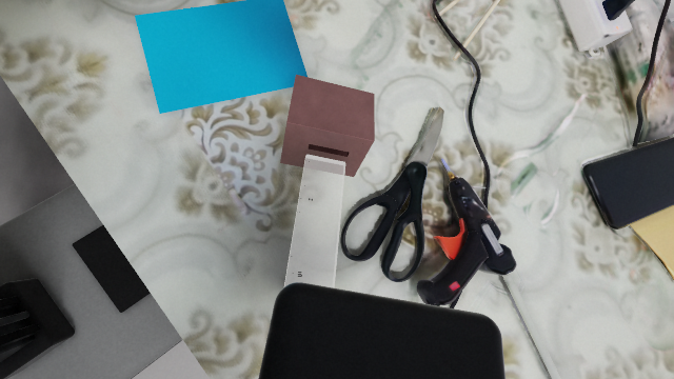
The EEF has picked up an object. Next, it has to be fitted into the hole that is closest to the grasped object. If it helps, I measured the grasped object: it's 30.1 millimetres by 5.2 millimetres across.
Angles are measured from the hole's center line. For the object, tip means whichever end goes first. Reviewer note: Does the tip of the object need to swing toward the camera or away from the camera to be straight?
The tip needs to swing 3° away from the camera.
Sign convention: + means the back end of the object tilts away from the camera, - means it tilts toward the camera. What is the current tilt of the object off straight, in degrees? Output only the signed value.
+3
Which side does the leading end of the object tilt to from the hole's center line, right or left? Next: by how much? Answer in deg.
1 deg right
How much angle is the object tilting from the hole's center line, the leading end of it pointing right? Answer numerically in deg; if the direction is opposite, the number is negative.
1
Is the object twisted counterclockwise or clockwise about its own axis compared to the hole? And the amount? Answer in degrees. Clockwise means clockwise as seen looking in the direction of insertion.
1 deg counterclockwise
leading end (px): (325, 159)
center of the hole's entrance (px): (328, 150)
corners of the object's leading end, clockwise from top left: (306, 153), (346, 161), (344, 165), (305, 157)
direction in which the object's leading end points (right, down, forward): [0.09, -0.88, 0.46]
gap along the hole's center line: 8.2 mm
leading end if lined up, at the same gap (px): (327, 159)
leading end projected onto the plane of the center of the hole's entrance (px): (326, 150)
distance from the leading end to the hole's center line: 1.7 mm
